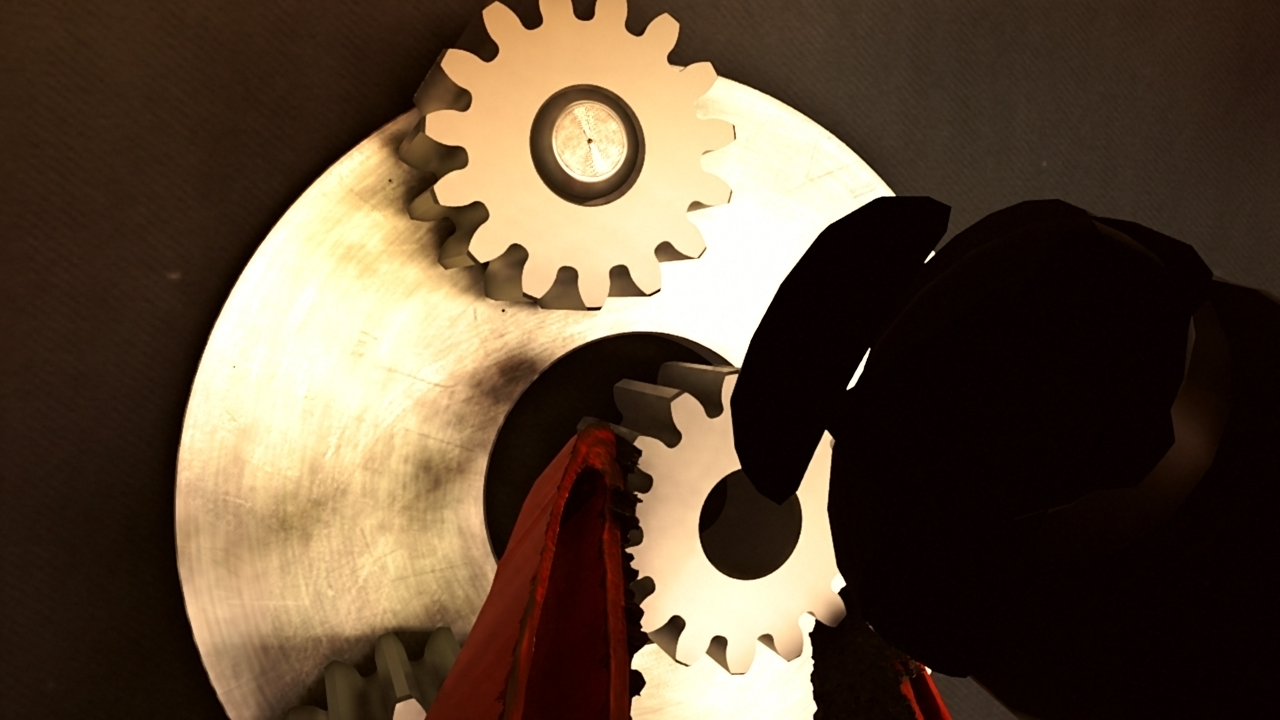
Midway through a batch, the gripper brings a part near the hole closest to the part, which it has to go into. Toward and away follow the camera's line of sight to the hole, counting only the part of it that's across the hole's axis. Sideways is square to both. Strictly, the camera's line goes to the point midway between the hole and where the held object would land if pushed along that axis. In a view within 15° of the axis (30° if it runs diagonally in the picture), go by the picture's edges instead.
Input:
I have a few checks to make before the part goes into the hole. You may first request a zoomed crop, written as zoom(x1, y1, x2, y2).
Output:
zoom(340, 100, 960, 720)
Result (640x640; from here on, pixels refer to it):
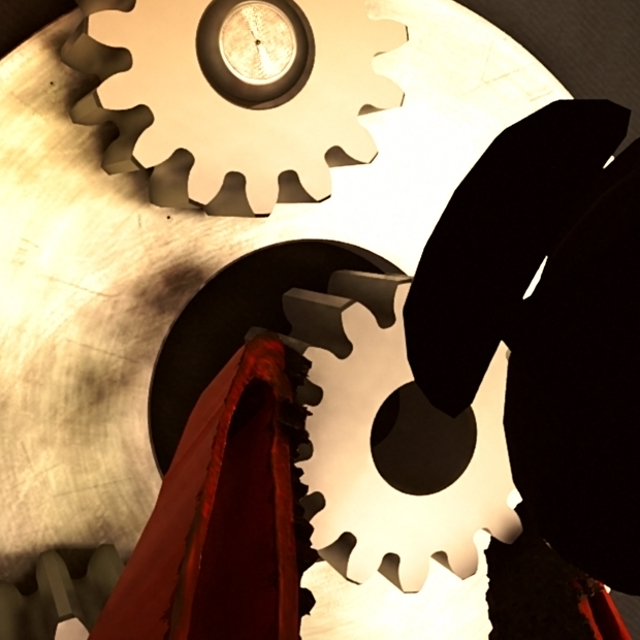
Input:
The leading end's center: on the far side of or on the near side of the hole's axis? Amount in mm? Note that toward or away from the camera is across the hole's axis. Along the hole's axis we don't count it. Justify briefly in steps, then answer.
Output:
Leading end at (354, 404), hole at (311, 402)
Gap along the axis ≈ 2.0 mm
Pushed straight in, it lands at (349, 402)
Its miss has a component of 34.2 px to the far side
Scale that way ≈ 5.8 px/mm
Offset = 34.2 / 5.8 = 5.9 mm
Answer: 5.9 mm to the far side
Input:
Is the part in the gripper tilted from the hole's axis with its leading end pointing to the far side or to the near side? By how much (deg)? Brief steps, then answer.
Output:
If it were straight, the part would be seen about 25° from end-on
It's seen about 24° from end-on
Its rear end leans 25 - 24 = 1° to the near side, so its leading end points to the far side
Answer: 1° to the far side
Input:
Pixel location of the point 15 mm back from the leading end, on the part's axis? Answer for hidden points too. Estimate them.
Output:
(393, 422)
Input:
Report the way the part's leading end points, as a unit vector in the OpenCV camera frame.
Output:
[-0.33, -0.05, 0.94]
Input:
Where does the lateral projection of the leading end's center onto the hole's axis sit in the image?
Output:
(315, 405)
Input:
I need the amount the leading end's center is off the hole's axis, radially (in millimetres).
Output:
6.5
